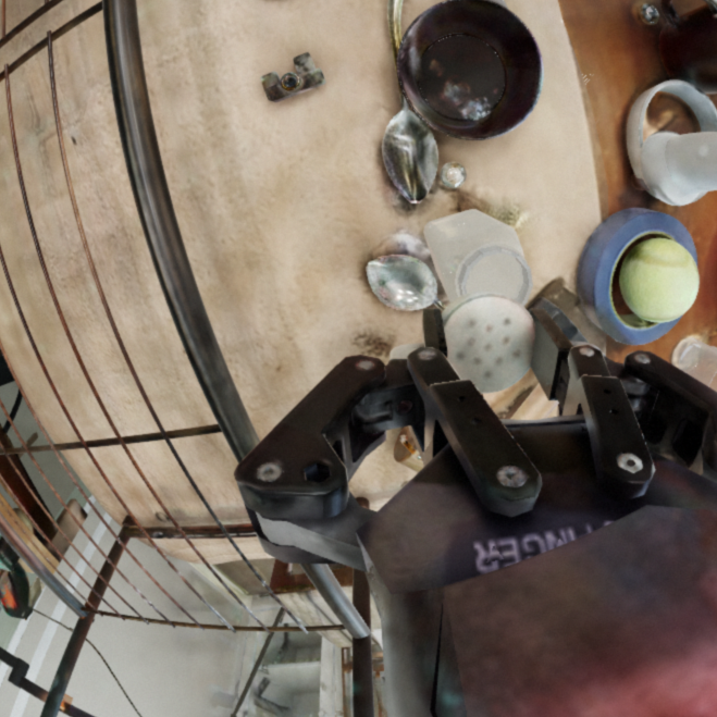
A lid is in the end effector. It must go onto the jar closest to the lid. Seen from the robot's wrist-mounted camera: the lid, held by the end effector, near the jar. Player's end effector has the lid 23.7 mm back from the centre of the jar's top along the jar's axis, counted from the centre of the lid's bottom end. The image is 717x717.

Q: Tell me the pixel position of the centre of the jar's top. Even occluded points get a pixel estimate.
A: (498, 285)

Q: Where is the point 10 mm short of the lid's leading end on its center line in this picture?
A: (485, 342)

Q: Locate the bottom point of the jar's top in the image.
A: (495, 320)

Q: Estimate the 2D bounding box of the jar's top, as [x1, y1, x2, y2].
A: [461, 249, 532, 320]

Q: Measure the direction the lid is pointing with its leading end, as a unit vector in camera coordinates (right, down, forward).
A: [-0.04, -0.16, 0.99]

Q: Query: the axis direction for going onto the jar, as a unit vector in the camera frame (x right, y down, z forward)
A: [-0.09, -0.36, 0.93]

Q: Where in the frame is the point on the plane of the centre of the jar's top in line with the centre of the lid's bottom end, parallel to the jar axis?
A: (469, 316)

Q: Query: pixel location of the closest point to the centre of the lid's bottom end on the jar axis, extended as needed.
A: (513, 302)

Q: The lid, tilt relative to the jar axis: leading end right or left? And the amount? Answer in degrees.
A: 3.0° right

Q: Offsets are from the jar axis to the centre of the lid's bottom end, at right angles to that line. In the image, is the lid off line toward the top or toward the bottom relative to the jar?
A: Toward the bottom

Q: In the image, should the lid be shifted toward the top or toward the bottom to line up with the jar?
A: Toward the top

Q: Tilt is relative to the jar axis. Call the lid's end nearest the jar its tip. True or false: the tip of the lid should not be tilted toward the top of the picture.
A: False

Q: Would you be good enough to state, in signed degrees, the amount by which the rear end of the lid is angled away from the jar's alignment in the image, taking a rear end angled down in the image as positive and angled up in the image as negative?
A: -12.2°

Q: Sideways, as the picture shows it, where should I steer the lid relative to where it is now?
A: Further right
